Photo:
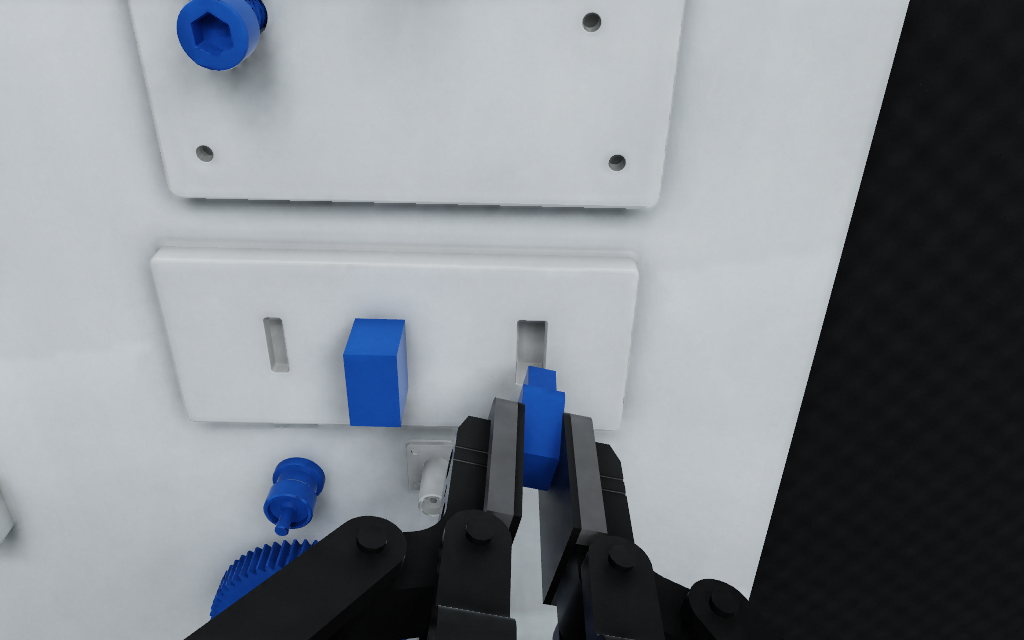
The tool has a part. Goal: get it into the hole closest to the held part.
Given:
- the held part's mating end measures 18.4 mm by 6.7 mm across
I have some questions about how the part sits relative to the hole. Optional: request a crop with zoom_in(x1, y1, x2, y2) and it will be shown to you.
zoom_in(410, 290, 680, 560)
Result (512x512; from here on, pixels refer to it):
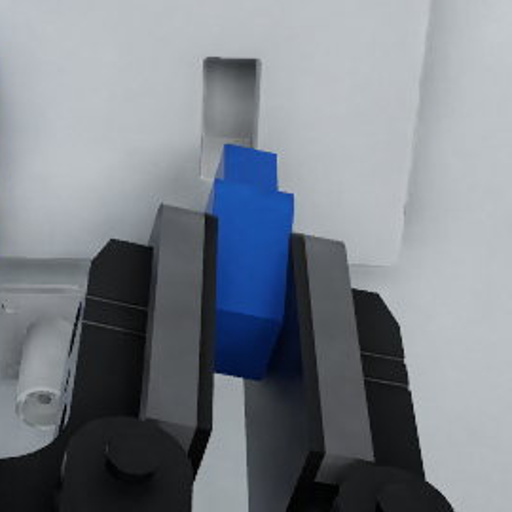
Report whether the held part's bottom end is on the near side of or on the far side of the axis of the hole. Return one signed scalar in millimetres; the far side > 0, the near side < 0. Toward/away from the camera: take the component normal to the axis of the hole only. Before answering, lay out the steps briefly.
Leading end at (233, 204), hole at (230, 120)
Gap along the axis ≈ 11.9 mm
Pushed straight in, it lands at (231, 151)
Its miss has a component of 30.5 px to the far side
Scale that way ≈ 6.12 px/mm
Offset = 30.5 / 6.12 = 5.0 mm
Answer: 5.0
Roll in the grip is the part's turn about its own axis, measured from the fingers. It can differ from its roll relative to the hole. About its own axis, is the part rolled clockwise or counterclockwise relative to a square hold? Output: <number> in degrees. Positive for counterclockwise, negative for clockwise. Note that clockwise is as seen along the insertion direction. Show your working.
Across its leading end, its midline runs from (207, 199) to (258, 209)
Square in the fingers, that would run from (207, 199) to (258, 210)
So it's rolled about 1° counterclockwise
Answer: 1
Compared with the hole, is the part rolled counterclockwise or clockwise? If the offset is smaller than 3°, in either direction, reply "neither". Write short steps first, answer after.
Across its leading end, its midline runs from (207, 199) to (258, 209)
Matched to the hole, that would run from (207, 204) to (259, 205)
So it's rolled about 13° clockwise
Answer: Clockwise
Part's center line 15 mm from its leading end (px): (233, 282)
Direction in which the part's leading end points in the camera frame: [0.02, -0.54, 0.84]
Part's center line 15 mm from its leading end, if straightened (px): (234, 281)
